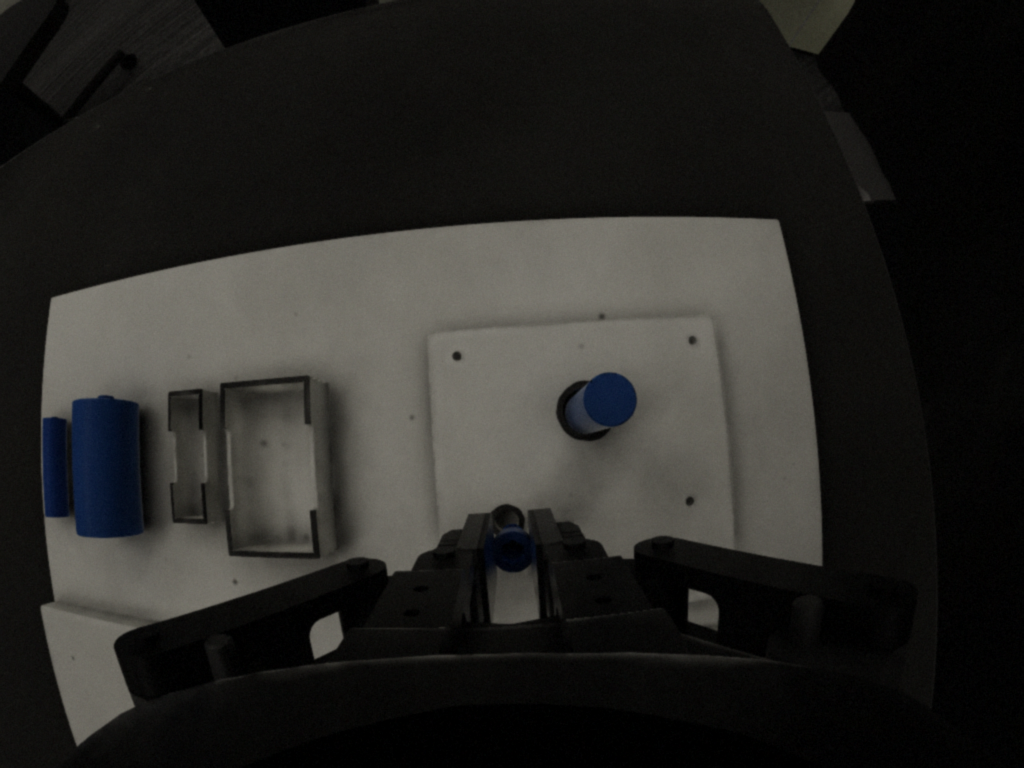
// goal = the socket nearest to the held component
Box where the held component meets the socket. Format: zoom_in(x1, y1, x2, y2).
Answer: zoom_in(470, 480, 570, 580)
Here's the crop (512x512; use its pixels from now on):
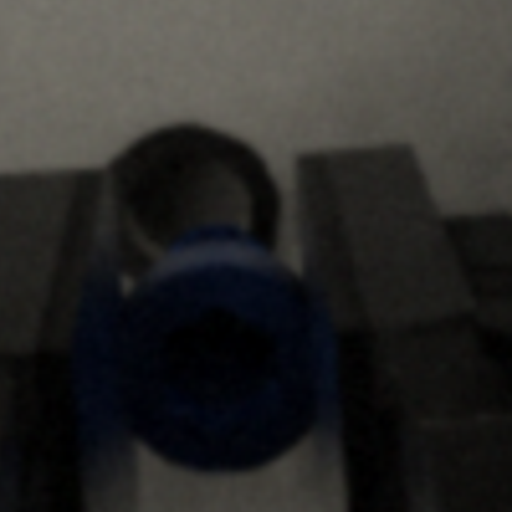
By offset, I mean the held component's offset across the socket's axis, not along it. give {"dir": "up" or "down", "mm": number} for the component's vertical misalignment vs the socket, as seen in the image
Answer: {"dir": "down", "mm": 3.4}
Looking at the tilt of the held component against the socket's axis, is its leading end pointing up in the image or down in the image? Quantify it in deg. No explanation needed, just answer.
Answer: 1.3 degrees up
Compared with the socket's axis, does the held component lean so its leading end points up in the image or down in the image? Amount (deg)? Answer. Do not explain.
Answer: 1.3 degrees up
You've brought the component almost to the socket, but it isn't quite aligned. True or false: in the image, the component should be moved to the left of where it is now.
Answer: True
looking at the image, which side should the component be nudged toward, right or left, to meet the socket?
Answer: left
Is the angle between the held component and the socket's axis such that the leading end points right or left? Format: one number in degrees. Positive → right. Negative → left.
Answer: 0.4
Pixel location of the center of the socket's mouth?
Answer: (188, 213)
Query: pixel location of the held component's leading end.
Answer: (218, 281)
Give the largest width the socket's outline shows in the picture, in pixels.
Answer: 126
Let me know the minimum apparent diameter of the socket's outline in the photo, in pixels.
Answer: 122
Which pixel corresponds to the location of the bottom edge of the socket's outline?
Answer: (188, 275)
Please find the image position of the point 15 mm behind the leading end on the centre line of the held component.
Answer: (219, 326)
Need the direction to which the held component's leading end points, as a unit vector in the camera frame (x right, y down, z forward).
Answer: [0.00, 0.12, 0.99]
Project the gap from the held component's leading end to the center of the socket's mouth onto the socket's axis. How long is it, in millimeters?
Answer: Can't tell exactly when looking along the axis: about 0 to 13 mm. A look from the side would help.
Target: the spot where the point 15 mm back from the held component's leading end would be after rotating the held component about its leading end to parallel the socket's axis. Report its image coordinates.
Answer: (221, 320)
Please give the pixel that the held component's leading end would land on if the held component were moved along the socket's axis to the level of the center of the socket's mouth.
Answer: (217, 260)
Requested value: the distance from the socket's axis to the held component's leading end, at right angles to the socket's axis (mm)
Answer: 3.9
